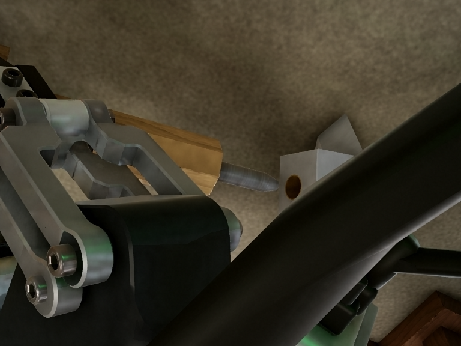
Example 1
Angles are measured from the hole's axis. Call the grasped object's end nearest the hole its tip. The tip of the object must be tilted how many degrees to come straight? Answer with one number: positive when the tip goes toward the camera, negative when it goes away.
-9°

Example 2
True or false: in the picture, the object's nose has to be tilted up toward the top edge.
True

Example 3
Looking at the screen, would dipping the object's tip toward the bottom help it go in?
No

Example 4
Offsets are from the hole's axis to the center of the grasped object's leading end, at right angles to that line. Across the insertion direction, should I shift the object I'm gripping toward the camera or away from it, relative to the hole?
I should shift it away from the camera.

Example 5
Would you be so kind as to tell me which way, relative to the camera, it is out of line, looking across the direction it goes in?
Toward the camera
